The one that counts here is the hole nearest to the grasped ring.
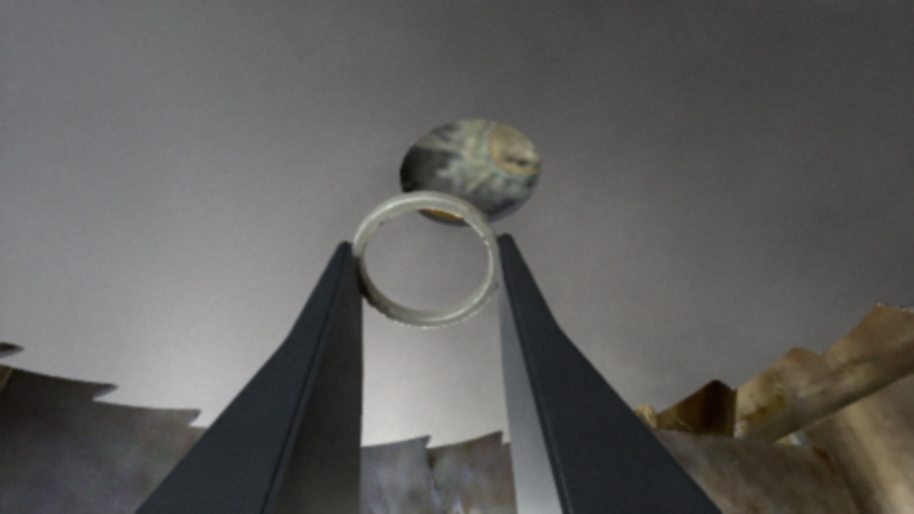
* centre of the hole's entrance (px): (470, 178)
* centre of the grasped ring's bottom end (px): (427, 259)
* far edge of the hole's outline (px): (472, 226)
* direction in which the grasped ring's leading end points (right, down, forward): [-0.02, -0.50, 0.87]
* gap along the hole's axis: 16.8 mm
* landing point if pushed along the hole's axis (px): (425, 201)
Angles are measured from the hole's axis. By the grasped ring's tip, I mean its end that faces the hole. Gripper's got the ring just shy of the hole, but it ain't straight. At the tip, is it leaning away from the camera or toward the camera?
Away
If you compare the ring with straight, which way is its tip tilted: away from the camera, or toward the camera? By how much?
Away from the camera, 20 degrees
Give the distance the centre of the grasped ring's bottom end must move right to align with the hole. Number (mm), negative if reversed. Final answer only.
10.4
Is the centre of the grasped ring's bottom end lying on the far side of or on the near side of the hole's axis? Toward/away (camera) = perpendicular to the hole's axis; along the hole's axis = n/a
far side
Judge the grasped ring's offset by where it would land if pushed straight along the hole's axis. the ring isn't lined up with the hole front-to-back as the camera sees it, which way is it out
back, away from the camera
